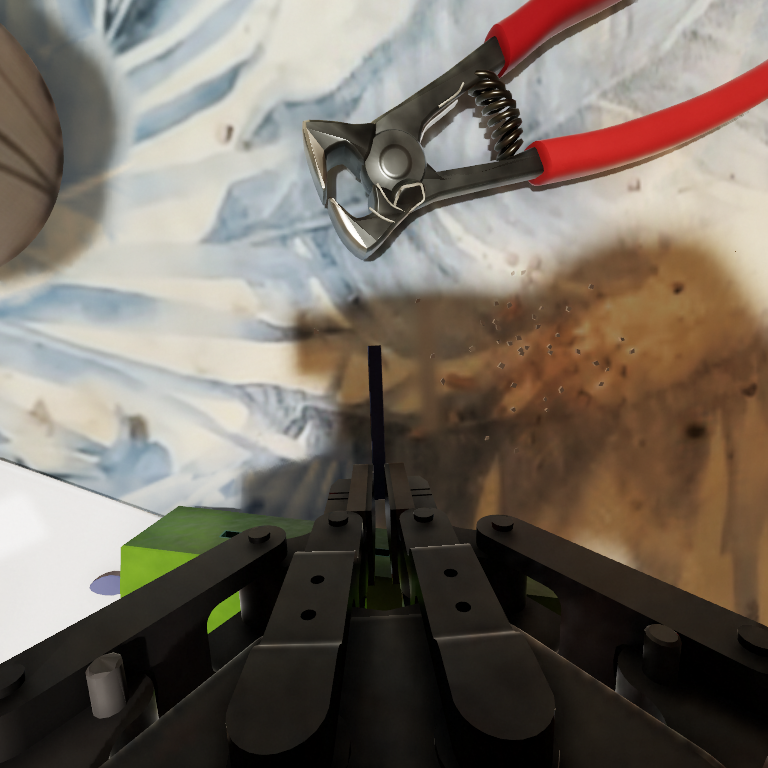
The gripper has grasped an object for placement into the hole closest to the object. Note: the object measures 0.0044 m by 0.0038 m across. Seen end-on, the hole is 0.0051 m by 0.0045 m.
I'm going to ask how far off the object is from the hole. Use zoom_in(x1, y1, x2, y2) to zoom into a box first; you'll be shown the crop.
zoom_in(310, 410, 510, 610)
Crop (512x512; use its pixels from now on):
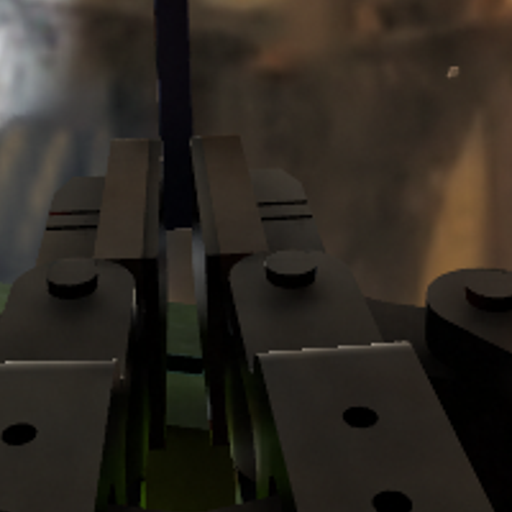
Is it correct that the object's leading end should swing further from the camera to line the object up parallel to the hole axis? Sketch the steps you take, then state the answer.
If it were straight, the object would be seen about 69° from end-on
It's seen about 71° from end-on
Its tail end leans 71 - 69 = 2° further from the camera, so its leading end points nearer to the camera
So: yes
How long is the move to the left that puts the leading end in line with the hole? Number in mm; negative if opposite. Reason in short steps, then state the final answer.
Leading end at (179, 225), hole at (184, 364)
Gap along the axis ≈ 19.6 mm
Pushed straight in, it lands at (169, 364)
Its miss has a component of 15.1 px to the left
Scale that way ≈ 7.37 px/mm
Offset = 15.1 / 7.37 = 2.0 mm
So: -2.0
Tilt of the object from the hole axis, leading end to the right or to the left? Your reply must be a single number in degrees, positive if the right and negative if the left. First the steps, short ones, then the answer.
Leading end at (179, 225)
20 mm back along its center line: (173, 77)
If it were straight, that would be at (190, 79)
The difference has a component of 17.2 px to the left
At about 7.59 px/mm, that's 17.2 / 7.59 = 2.3 mm
Its tail end leans asin(2.3 / 20) = 7° that way, so its leading end points to the right
So: 7
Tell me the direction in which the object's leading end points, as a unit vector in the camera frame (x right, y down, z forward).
[0.04, 1.00, 0.07]
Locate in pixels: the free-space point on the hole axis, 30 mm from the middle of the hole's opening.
(200, 150)
